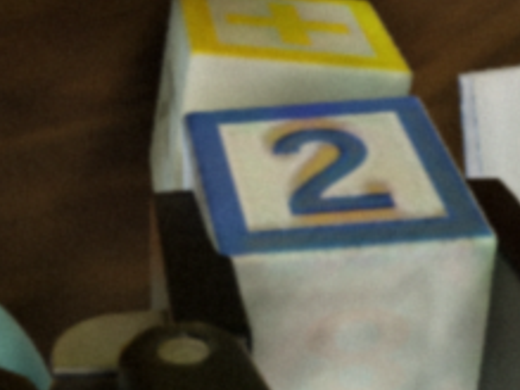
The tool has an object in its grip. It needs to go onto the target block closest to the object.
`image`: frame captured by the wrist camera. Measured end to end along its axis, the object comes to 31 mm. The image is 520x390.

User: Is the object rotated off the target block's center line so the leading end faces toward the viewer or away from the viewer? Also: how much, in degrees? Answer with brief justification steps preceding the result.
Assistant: Leading end at x=299, y=201
30 mm back along its center line: x=351, y=357
If it were straight, that would be at x=344, y=335
The difference has a component of 23.9 px away from the viewer
At about 7.76 px/mm, that's 23.9 / 7.76 = 3.1 mm
Its back end leans asin(3.1 / 30) = 6° that way, so its leading end points toward the viewer
Answer: toward, 6°

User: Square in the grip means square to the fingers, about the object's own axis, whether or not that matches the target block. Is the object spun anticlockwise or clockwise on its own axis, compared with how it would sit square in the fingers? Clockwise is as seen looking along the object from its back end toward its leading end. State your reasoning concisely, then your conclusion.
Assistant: Across its leading end, its midline runs from x=184, y=211 to x=414, y=191
Square in the fingers, that would run from x=184, y=206 to x=414, y=196
So it's rolled about 3° anticlockwise
Answer: anticlockwise

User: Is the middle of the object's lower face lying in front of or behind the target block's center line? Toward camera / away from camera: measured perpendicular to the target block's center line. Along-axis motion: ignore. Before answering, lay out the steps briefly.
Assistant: Leading end at x=299, y=201, target block at x=284, y=164
Gap along the axis ≈ 6.3 mm
Pushed straight on, it lands at x=291, y=178
Its miss has a component of 15.3 px away from the viewer
Scale that way ≈ 6.71 px/mm
Offset = 15.3 / 6.71 = 2.3 mm
Answer: behind

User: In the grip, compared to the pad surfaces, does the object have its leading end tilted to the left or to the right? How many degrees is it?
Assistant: 0°

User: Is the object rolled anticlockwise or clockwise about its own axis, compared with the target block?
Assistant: anticlockwise

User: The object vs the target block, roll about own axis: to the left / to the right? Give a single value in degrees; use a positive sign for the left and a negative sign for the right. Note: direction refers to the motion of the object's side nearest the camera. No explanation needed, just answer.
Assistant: 10

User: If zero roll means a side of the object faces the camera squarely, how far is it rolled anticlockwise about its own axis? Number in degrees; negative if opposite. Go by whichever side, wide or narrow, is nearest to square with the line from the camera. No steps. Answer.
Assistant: -15

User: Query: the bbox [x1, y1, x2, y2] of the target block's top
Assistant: [159, 50, 415, 271]

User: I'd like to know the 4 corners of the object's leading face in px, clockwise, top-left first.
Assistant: x=179, y=109, x=419, y=89, x=410, y=286, x=188, y=305

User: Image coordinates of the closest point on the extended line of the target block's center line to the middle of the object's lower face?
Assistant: x=291, y=187
